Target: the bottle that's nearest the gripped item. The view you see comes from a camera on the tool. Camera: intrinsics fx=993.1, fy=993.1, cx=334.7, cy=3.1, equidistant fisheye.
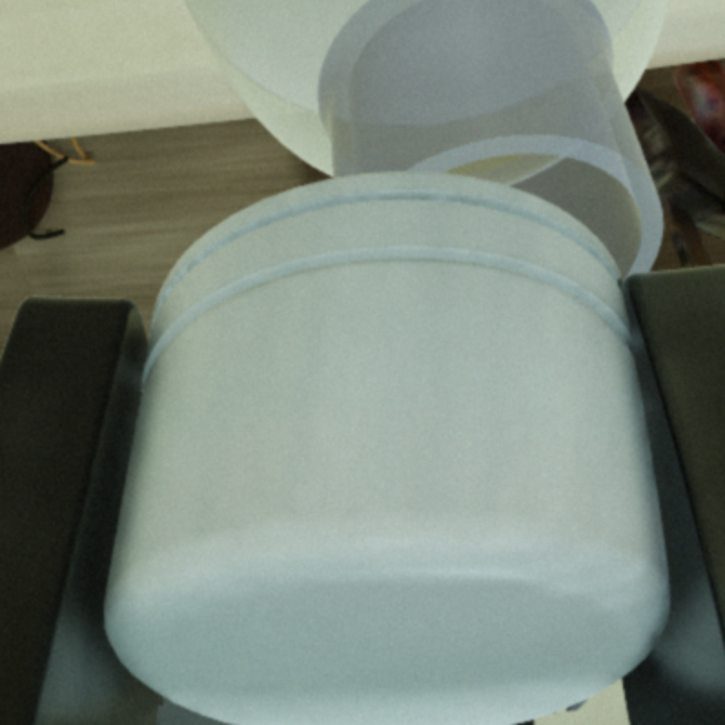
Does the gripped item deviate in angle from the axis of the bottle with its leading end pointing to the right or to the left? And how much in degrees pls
3° right
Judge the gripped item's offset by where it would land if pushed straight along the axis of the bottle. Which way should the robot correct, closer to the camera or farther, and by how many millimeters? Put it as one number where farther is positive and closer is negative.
+3.3 mm
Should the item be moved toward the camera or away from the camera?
away from the camera
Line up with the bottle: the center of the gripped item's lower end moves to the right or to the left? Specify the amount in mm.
8.6 mm right
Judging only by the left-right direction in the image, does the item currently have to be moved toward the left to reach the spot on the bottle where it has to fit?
No
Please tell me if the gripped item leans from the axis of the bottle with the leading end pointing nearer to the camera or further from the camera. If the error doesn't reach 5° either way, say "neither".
neither
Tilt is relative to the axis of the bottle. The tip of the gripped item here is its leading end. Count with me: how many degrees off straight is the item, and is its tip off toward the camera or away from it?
3 degrees, away from the camera.
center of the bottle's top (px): (502, 262)
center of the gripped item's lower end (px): (390, 342)
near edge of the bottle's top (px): (489, 138)
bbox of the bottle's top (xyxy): [335, 136, 663, 360]
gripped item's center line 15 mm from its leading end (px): (395, 539)
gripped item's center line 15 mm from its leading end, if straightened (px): (409, 543)
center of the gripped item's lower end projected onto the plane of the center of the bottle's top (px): (381, 252)
